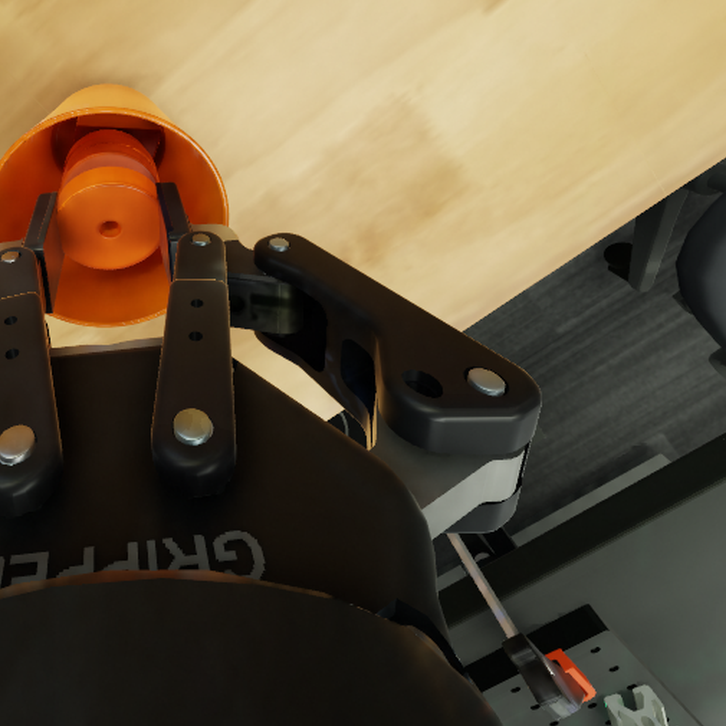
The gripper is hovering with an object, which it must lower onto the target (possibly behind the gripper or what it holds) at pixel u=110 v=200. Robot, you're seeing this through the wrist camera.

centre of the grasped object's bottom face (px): (109, 209)
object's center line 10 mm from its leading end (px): (110, 229)
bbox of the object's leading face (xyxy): [55, 165, 163, 249]
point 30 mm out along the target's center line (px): (109, 244)
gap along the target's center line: 7.4 mm
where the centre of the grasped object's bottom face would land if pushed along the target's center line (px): (109, 200)
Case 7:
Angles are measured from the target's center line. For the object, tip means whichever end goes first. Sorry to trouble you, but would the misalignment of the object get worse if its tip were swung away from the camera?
No
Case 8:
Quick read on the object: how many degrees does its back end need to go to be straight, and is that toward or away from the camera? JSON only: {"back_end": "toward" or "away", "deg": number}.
{"back_end": "toward", "deg": 12.3}
